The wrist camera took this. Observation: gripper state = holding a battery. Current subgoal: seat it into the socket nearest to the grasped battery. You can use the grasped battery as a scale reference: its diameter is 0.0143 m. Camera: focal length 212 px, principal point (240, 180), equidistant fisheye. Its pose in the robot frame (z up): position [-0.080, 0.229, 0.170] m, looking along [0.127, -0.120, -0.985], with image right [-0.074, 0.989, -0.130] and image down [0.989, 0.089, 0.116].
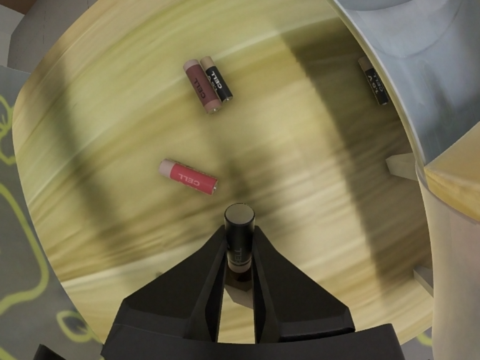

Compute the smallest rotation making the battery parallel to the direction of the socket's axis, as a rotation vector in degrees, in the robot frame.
[6, -2, 10]
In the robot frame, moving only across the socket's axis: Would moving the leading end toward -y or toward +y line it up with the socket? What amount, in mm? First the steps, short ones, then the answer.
Move to the right ≈ 1.8 mm, along [-0.37, 0.88, -0.29]
Move away from the viewer ≈ -3.9 mm, along [-0.38, -0.43, -0.82]
y: 1.8 × 0.88 + -3.9 × -0.43 = 3.3 mm
Answer: +y, 3.3 mm
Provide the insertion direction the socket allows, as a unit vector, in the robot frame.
[0.84, 0.20, -0.50]
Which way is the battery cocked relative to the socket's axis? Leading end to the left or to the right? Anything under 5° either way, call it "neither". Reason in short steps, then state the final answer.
Leading end at (239, 264)
50 mm back along its center line: (239, 213)
If it were straight, that would be at (218, 209)
The difference has a component of 18.0 px to the right
At about 2.12 px/mm, that's 18.0 / 2.12 = 8.5 mm
Its rear end leans asin(8.5 / 50) = 10° that way, so its leading end points to the left
Answer: Left
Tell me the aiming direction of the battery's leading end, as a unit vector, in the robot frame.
[0.84, -0.01, -0.54]
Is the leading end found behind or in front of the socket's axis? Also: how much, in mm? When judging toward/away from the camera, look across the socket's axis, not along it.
Behind, 3.9 mm
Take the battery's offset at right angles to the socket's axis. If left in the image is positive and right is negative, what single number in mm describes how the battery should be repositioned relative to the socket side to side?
-1.8 mm
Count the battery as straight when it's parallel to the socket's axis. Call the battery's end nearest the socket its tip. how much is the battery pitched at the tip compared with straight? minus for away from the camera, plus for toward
-7°
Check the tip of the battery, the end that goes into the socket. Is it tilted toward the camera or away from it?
Away from it
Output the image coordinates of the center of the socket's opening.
(244, 268)
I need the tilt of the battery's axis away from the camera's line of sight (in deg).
28°
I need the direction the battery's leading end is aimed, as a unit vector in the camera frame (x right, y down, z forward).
[0.00, 0.77, 0.64]
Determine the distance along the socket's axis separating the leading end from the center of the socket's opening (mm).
0.8 mm
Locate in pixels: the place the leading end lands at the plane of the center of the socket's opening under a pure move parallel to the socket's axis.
(239, 264)
